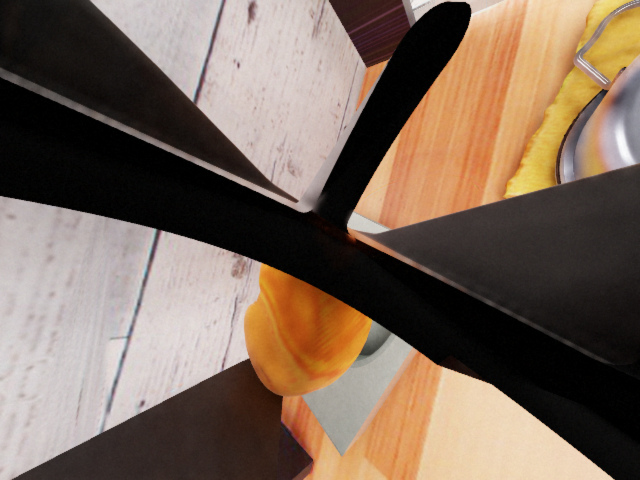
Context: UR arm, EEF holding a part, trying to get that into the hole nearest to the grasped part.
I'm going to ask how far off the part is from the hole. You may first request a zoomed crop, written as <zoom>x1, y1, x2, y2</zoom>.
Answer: <zoom>210, 160, 480, 430</zoom>
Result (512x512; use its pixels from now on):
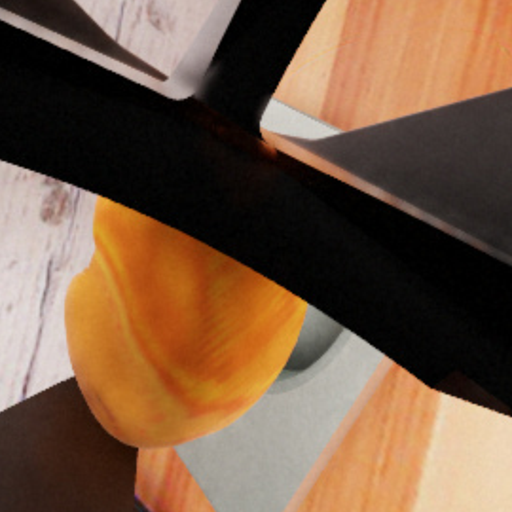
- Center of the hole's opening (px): [276, 270]
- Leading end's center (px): [202, 276]
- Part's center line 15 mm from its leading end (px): [152, 283]
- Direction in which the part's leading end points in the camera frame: [0.61, 0.16, 0.77]
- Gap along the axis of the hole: 49.5 mm
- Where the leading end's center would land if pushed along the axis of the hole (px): [303, 268]
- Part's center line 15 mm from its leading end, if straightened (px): [152, 280]
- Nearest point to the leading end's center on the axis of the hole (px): [171, 280]
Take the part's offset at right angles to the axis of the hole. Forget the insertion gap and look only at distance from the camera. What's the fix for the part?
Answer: Move it away from the camera.
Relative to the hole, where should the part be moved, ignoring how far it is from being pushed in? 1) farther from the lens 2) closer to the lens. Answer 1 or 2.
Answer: 1
